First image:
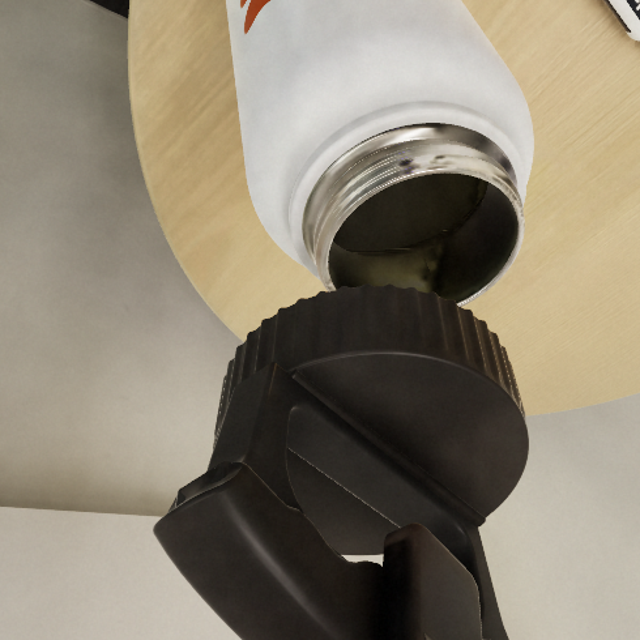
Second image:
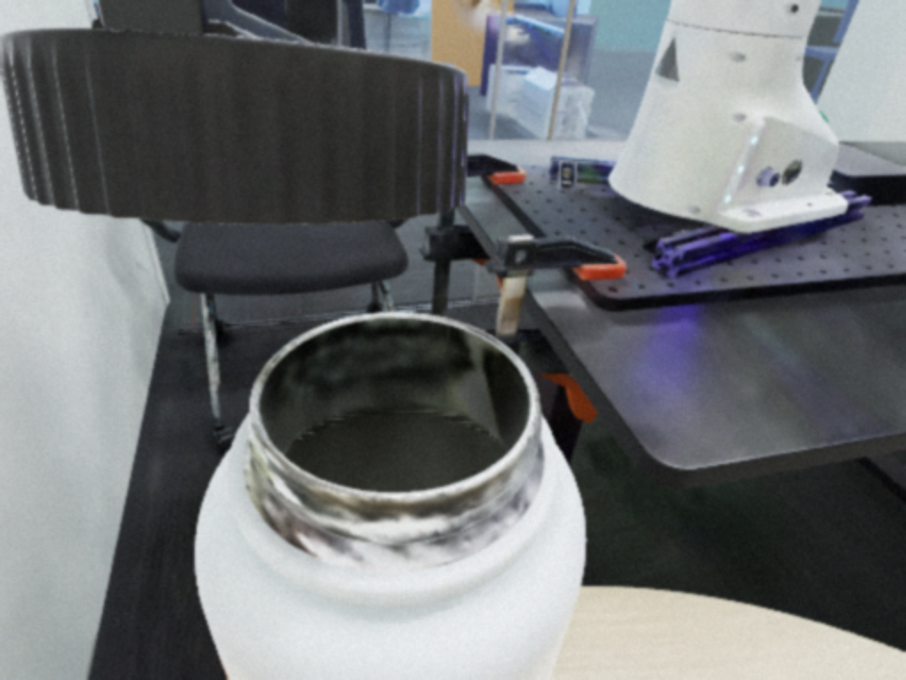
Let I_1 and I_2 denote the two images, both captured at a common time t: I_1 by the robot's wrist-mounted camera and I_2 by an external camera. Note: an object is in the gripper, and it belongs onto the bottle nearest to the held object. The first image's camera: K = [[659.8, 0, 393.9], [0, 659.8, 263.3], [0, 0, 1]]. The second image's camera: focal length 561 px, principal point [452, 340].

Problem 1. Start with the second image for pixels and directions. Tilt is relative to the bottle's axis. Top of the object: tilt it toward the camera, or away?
Toward
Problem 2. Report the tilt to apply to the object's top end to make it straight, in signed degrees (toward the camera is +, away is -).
+13.5°
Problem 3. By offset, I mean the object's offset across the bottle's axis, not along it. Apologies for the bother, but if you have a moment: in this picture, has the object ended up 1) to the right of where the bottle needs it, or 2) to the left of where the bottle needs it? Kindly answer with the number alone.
2
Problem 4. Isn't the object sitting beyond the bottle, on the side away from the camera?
Yes
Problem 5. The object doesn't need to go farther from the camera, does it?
No, it doesn't.
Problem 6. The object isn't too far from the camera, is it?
Yes, it is.
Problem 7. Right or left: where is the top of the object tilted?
right
